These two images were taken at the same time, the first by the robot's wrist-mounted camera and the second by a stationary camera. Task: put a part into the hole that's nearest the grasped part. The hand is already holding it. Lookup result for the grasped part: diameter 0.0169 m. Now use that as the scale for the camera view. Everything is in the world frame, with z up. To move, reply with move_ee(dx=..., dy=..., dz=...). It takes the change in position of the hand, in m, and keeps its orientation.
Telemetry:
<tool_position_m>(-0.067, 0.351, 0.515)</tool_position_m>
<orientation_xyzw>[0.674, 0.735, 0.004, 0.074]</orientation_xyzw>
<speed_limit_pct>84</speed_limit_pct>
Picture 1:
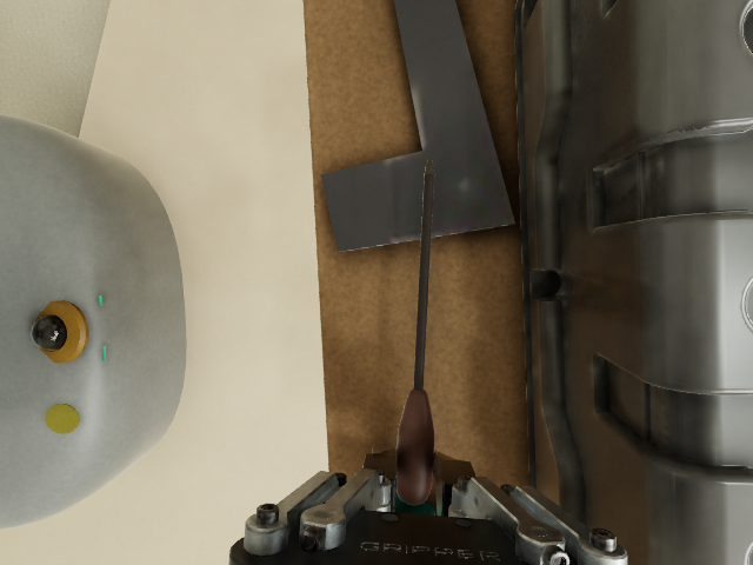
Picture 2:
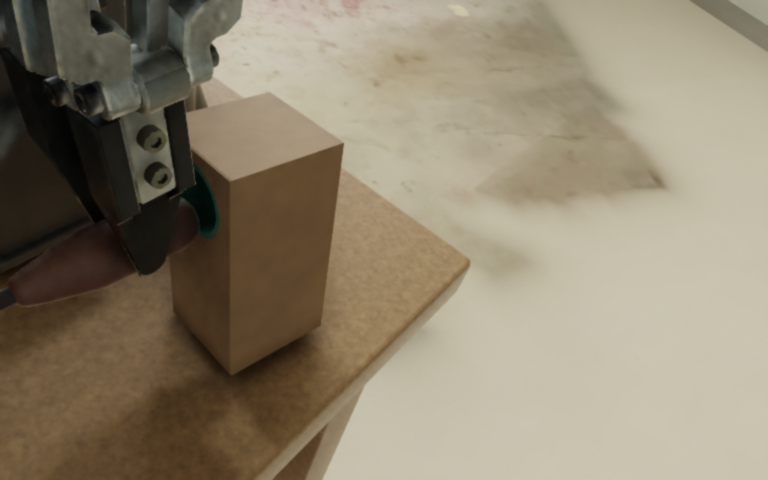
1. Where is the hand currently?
(-0.067, 0.351, 0.515)

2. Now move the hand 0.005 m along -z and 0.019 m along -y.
move_ee(dx=0.000, dy=-0.019, dz=-0.005)
